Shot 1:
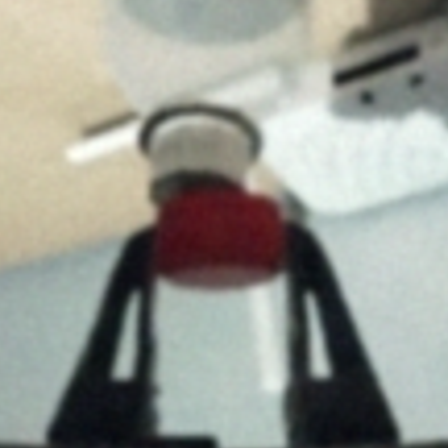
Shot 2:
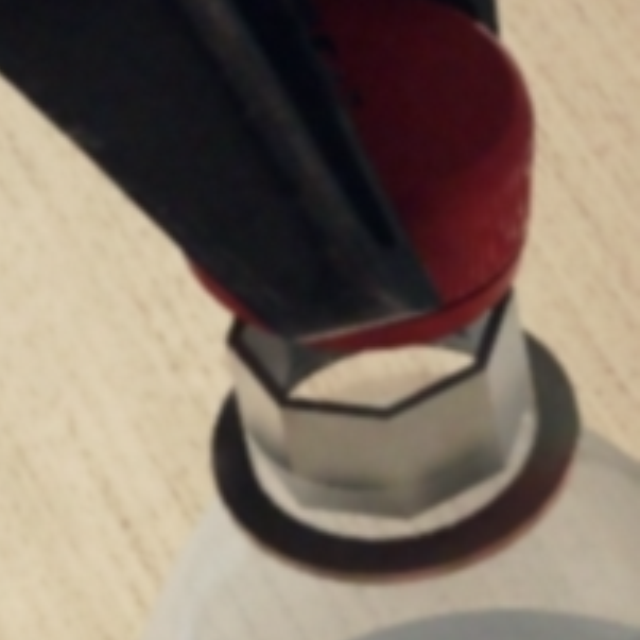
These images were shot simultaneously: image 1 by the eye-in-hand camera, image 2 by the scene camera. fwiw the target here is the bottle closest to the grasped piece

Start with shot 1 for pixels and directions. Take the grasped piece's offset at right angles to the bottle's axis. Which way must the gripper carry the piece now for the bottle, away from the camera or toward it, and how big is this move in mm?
Away from the camera, 2.2 mm.
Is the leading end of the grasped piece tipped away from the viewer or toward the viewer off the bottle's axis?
toward
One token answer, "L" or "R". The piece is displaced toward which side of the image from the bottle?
R
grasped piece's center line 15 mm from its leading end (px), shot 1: (220, 271)
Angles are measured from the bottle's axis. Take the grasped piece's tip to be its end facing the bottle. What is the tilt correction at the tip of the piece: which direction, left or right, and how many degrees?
Right, 4°
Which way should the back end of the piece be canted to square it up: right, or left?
It should be canted left.
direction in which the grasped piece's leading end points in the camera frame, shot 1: [0.00, -0.89, 0.46]
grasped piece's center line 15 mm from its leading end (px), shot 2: (361, 103)
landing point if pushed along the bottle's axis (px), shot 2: (357, 267)
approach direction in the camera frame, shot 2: [0.23, 0.71, 0.67]
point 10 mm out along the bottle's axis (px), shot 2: (352, 235)
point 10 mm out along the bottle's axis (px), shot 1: (195, 232)
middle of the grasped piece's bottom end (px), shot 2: (349, 227)
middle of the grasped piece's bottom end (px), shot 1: (219, 211)
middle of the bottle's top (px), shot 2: (368, 314)
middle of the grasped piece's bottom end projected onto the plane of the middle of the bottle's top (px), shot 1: (219, 193)
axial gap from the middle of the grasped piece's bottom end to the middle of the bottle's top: 5.1 mm
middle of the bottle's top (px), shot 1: (197, 196)
